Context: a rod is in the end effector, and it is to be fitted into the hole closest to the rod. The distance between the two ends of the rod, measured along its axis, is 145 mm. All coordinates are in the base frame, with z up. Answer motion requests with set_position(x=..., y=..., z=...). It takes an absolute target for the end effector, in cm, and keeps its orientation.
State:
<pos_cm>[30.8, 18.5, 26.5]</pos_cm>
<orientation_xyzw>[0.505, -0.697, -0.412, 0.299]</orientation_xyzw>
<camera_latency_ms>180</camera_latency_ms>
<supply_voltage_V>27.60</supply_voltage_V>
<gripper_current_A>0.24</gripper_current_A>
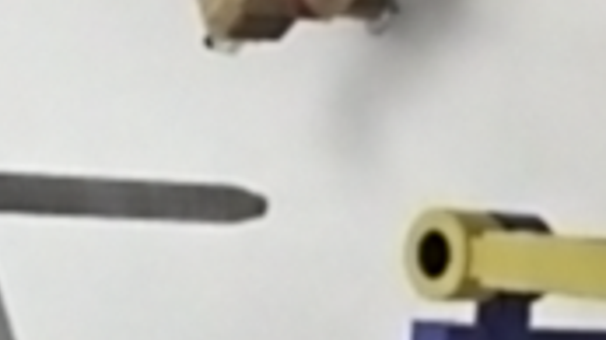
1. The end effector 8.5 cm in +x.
set_position(x=39.3, y=18.5, z=26.5)
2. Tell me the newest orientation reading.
[0.505, -0.697, -0.412, 0.299]
